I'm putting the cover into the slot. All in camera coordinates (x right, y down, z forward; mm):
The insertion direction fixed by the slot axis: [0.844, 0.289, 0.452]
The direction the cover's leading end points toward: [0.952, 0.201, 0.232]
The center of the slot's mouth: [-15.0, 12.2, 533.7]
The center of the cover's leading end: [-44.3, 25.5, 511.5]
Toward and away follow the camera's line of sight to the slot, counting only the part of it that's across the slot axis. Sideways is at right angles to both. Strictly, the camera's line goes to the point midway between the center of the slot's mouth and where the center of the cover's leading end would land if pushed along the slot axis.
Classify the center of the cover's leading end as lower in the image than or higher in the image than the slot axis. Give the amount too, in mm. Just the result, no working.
23 mm lower
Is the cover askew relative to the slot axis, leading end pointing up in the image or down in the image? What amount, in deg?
6° up
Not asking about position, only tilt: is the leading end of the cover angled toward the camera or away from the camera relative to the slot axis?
Toward
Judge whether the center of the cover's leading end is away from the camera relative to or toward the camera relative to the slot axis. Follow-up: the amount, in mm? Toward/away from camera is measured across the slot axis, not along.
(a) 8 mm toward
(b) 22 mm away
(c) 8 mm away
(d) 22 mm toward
a
